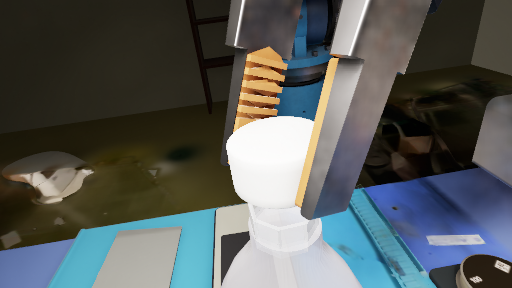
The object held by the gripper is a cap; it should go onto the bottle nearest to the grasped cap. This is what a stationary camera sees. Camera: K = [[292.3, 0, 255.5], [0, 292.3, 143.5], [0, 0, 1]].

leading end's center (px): (280, 179)
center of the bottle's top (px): (282, 204)
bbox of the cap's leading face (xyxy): [234, 155, 328, 211]
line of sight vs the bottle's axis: 50°
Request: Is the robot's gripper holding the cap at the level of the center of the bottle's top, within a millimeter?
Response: no
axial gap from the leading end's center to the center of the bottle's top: 12.4 mm
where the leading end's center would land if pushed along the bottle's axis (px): (283, 209)
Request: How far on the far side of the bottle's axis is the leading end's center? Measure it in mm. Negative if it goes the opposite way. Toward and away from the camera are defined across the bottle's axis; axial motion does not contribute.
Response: -2.8
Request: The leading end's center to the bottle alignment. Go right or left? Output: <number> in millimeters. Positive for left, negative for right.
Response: +0.1
